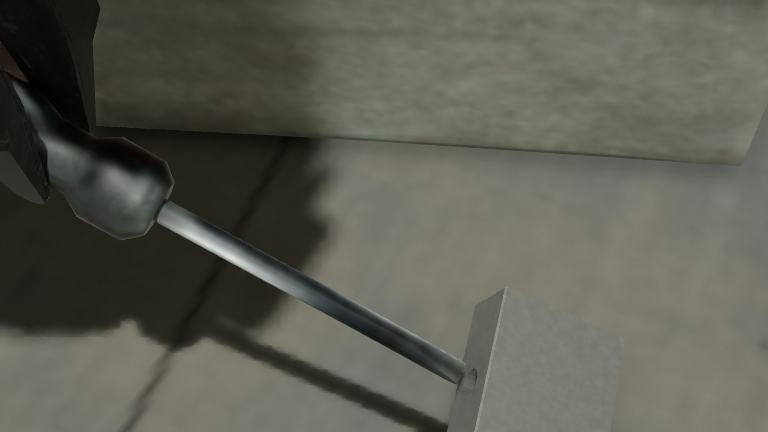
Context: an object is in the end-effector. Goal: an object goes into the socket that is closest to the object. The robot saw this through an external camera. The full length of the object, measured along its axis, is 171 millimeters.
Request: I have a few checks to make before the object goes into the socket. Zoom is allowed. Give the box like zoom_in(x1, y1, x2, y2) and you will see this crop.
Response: zoom_in(340, 280, 490, 430)
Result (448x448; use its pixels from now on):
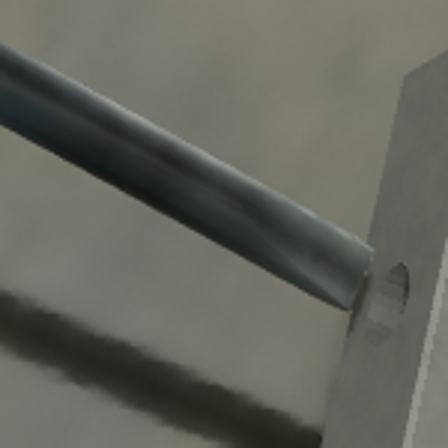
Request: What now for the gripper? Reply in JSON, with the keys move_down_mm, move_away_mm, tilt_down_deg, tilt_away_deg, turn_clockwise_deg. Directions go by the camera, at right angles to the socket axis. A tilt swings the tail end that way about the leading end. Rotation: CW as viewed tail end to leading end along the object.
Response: {"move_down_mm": 0.9, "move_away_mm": 2.0, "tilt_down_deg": 7, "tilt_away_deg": -13, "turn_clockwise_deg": 0}
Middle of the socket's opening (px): (388, 305)
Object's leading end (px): (362, 282)
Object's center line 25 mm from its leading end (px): (82, 123)
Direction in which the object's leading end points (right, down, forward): [0.87, 0.50, 0.05]
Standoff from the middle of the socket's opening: 3.5 mm
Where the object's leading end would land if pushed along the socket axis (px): (401, 298)
